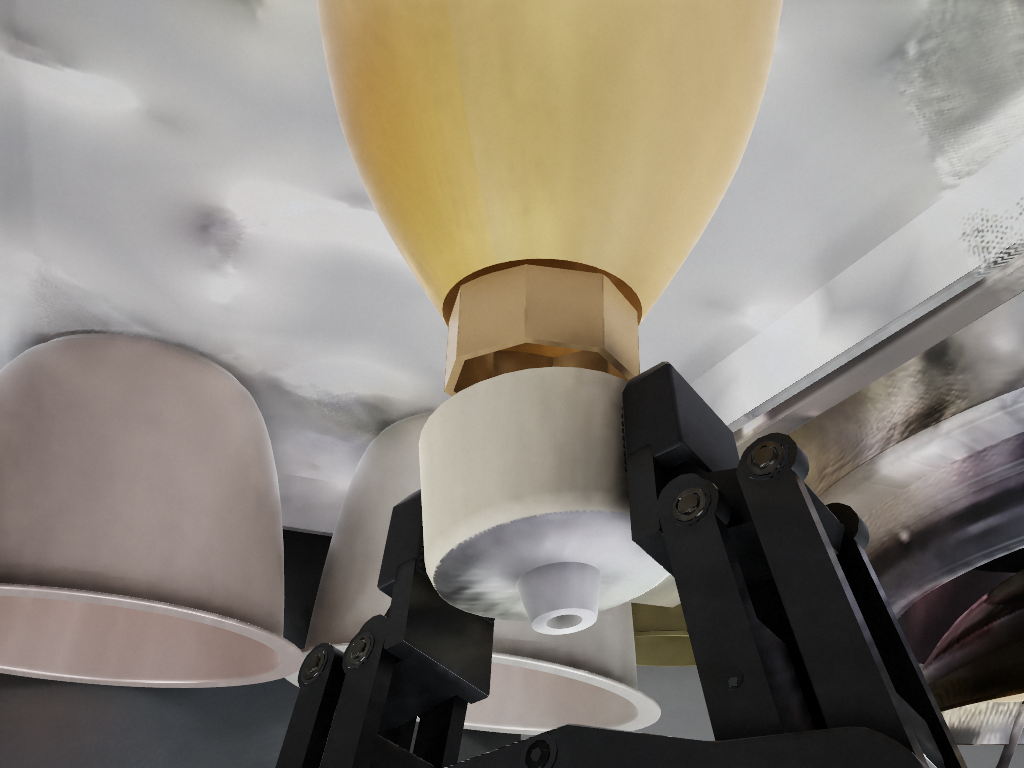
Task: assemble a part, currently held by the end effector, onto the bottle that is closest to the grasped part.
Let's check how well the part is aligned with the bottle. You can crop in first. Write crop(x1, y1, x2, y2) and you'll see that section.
crop(380, 220, 850, 690)
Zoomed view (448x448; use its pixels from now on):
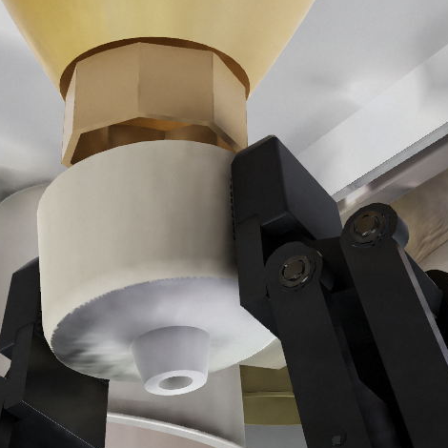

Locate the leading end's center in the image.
[150, 203]

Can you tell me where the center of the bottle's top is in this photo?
[153, 158]

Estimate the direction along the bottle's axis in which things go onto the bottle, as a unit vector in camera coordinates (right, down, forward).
[0.03, -0.89, 0.45]

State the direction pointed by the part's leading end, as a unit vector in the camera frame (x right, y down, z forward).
[-0.09, -0.80, 0.60]

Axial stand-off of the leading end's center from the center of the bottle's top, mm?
8 mm

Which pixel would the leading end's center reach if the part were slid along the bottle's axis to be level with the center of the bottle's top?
[151, 158]

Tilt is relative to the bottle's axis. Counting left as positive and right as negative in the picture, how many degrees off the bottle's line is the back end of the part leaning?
-7°

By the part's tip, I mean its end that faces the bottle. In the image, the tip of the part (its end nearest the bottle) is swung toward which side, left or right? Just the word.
left

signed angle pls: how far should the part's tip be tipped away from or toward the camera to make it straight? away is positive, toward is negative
-10°

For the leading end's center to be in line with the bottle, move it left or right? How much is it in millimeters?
0 mm
